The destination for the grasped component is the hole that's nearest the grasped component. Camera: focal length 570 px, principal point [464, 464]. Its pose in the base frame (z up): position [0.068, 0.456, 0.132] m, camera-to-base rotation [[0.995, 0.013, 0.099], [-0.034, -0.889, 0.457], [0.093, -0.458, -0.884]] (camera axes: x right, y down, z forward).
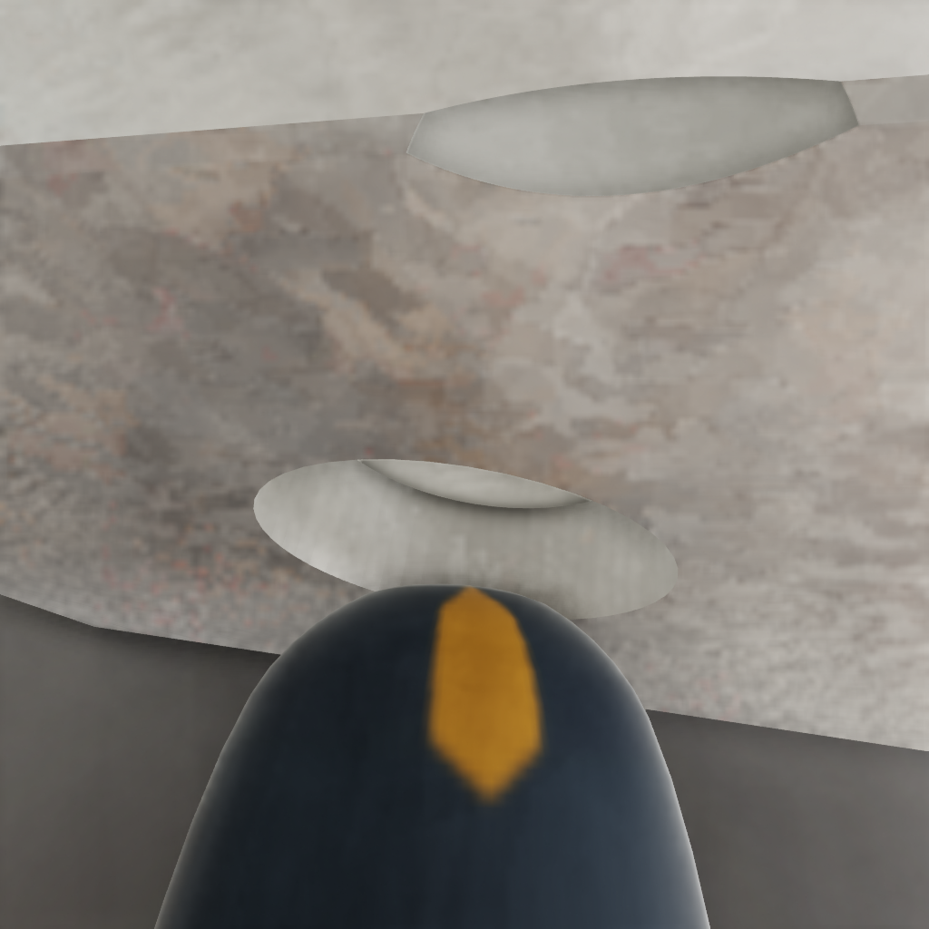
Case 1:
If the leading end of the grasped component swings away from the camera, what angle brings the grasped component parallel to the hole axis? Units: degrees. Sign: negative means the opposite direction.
2.6

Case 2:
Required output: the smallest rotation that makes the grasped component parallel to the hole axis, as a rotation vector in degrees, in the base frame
[-2, 0, -6]

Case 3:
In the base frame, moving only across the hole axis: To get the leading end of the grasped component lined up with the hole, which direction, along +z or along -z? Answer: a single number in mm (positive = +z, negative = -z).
0.0

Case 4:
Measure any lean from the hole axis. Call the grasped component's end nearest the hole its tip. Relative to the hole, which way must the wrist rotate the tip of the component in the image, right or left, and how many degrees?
Right, 6.3 degrees

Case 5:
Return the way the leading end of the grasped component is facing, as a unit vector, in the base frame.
[0.08, 1.00, 0.04]

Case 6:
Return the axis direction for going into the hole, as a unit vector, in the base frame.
[0.19, 0.98, 0.00]
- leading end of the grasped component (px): [456, 597]
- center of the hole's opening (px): [460, 561]
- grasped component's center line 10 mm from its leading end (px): [447, 739]
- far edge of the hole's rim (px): [452, 610]
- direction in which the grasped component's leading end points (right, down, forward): [0.05, -0.90, 0.43]
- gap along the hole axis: 2.9 mm
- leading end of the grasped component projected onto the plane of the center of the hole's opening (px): [462, 561]
